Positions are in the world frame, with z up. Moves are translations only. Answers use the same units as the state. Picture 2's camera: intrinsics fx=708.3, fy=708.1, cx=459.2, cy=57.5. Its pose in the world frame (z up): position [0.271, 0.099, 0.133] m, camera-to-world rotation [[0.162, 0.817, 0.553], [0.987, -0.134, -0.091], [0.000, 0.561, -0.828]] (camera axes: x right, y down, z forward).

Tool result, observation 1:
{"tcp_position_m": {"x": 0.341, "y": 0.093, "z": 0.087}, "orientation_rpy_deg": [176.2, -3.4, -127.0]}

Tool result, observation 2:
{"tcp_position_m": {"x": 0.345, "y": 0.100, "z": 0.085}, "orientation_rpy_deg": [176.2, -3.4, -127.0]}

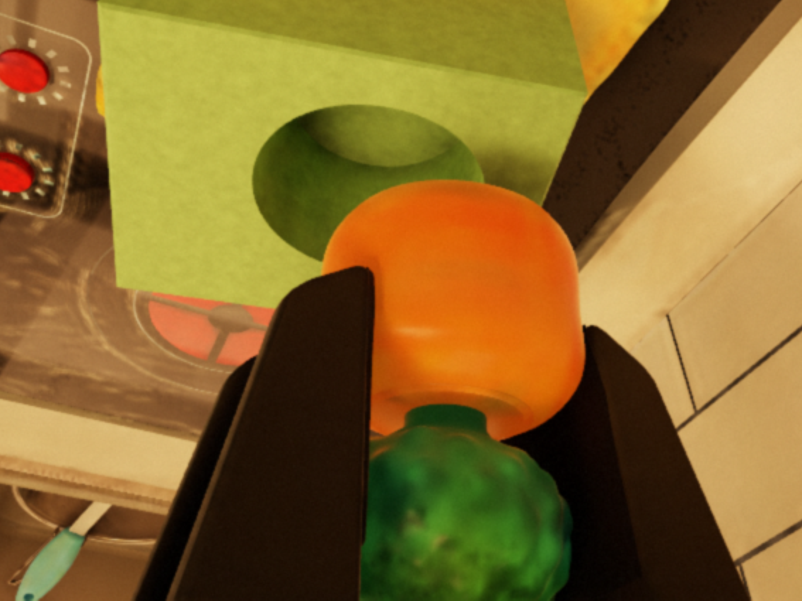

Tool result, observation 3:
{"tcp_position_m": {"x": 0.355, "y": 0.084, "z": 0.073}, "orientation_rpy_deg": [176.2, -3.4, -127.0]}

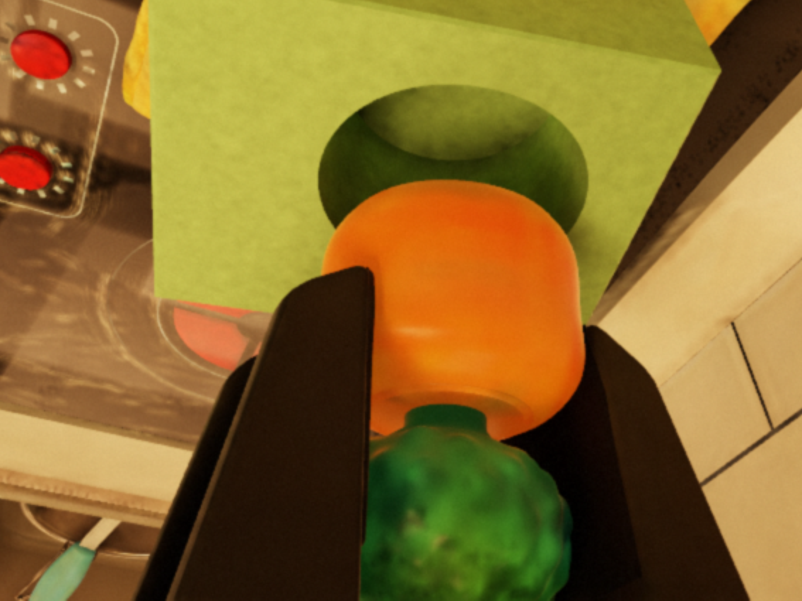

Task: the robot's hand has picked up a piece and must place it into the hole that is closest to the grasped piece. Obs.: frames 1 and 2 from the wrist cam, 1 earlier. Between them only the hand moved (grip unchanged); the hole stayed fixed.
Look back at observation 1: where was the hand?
{"x": 0.341, "y": 0.093, "z": 0.087}

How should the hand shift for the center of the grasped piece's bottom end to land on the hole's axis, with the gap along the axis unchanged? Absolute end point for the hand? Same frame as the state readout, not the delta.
{"x": 0.348, "y": 0.085, "z": 0.073}

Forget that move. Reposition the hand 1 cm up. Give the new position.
{"x": 0.355, "y": 0.084, "z": 0.083}

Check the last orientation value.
[176.2, -3.4, -127.0]
